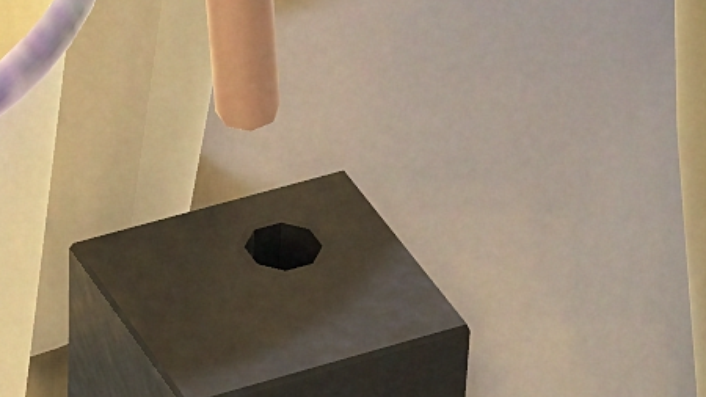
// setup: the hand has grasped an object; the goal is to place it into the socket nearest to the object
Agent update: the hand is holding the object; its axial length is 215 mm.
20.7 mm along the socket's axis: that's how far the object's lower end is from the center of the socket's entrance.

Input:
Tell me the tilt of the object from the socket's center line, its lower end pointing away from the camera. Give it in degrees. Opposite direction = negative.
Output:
+8
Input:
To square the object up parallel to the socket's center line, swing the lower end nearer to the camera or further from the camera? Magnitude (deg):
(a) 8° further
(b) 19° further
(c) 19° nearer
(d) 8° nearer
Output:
d
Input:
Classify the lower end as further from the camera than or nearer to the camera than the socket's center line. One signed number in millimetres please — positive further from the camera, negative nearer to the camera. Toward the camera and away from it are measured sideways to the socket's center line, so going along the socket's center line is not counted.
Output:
-7.4
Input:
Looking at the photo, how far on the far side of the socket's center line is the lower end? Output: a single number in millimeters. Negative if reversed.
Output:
-7.4
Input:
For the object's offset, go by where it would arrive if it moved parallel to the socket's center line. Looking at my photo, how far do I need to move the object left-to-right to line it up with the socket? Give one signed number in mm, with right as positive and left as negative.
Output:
+3.6 mm
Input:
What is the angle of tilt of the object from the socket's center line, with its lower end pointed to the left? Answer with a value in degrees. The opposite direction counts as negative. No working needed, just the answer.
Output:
-5
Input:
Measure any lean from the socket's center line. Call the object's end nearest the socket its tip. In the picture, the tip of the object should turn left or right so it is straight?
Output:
left
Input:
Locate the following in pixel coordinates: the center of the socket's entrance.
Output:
[283, 246]
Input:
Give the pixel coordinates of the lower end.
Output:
[248, 110]
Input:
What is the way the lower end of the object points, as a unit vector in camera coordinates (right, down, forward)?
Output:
[0.07, 0.67, 0.74]
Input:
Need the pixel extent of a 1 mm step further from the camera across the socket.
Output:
6.8
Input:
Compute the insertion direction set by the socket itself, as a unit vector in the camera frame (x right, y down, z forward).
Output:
[-0.02, 0.76, 0.64]
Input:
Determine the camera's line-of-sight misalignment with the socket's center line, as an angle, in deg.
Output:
52°
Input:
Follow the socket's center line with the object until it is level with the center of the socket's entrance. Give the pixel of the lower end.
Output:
[241, 295]
